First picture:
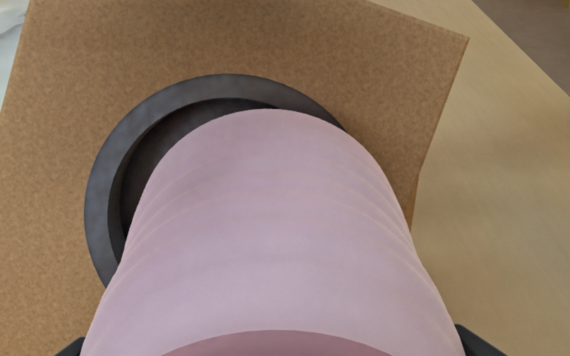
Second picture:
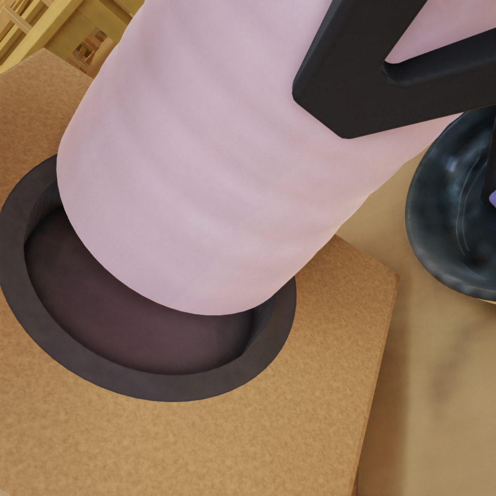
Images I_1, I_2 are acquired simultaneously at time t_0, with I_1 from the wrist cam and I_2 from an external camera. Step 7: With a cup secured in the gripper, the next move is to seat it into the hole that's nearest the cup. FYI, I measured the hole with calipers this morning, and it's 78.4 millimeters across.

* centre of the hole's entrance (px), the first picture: [231, 220]
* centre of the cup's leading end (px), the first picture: [268, 236]
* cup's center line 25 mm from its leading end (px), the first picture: [267, 274]
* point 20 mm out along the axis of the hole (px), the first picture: [228, 236]
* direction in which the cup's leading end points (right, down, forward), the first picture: [-0.01, -0.30, 0.95]
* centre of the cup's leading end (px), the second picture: [187, 197]
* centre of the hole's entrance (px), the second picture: [161, 253]
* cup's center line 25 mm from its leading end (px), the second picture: [228, 146]
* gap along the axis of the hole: 14.6 mm
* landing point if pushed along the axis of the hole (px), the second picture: [172, 226]
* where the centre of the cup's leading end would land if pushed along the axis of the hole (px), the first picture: [267, 224]
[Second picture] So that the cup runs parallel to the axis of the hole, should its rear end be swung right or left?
left
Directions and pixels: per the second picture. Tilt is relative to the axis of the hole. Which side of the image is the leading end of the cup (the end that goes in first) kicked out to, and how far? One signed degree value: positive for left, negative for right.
7.9°
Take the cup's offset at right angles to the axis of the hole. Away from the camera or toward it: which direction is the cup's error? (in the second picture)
Away from the camera.
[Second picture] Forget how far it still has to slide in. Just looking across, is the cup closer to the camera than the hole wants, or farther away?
farther away
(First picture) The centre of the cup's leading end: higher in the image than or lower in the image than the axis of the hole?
lower
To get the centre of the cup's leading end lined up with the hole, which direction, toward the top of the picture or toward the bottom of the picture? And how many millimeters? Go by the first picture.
up, 1.5 mm
